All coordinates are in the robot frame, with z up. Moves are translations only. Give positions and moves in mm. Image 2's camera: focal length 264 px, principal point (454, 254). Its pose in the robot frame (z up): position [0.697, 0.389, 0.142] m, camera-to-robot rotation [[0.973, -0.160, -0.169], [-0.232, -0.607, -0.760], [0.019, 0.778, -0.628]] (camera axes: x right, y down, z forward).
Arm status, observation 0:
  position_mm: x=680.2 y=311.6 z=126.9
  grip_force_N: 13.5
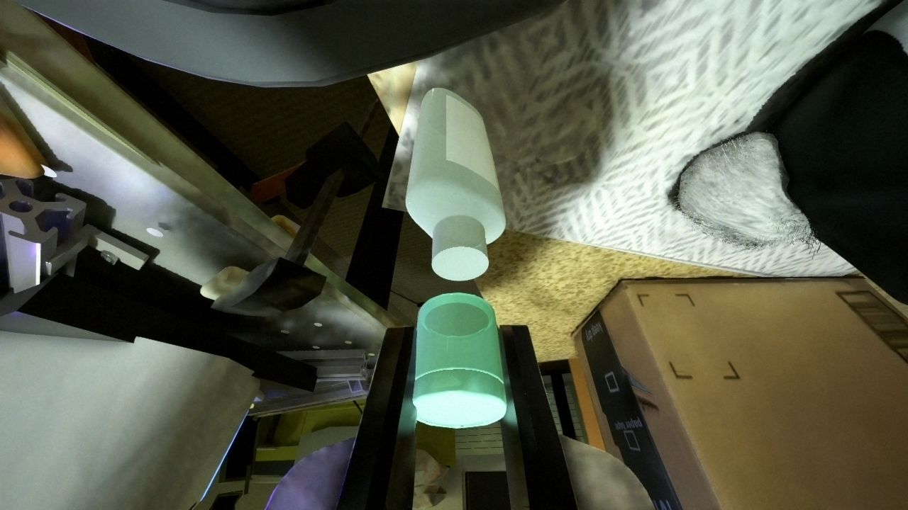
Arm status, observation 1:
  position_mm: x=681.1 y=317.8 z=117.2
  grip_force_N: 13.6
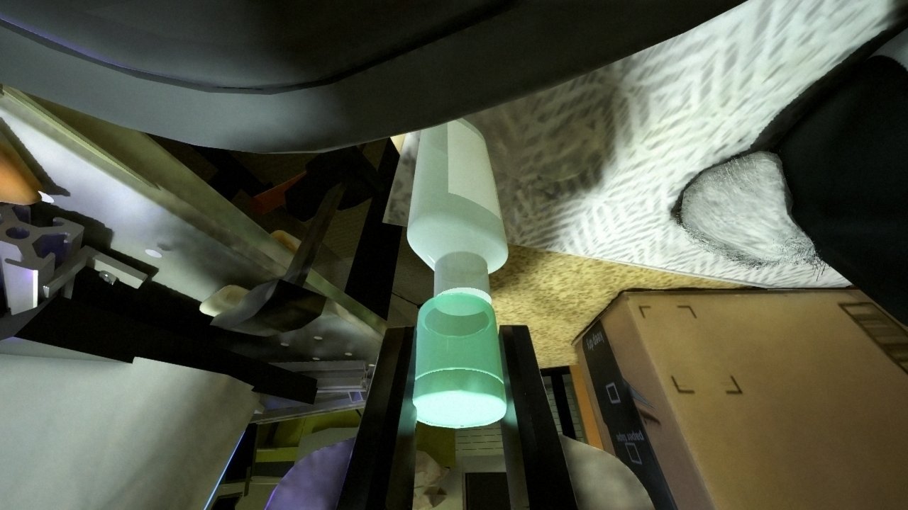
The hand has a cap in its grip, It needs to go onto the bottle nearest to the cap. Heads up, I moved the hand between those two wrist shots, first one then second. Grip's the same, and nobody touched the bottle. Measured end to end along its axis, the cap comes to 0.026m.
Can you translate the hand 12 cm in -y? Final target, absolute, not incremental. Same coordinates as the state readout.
x=681.1 y=197.8 z=117.2
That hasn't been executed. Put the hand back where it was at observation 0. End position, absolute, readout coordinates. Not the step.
x=680.2 y=311.6 z=126.9
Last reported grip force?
13.6 N
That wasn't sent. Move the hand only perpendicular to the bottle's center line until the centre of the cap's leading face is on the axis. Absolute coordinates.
x=683.0 y=317.7 z=117.2
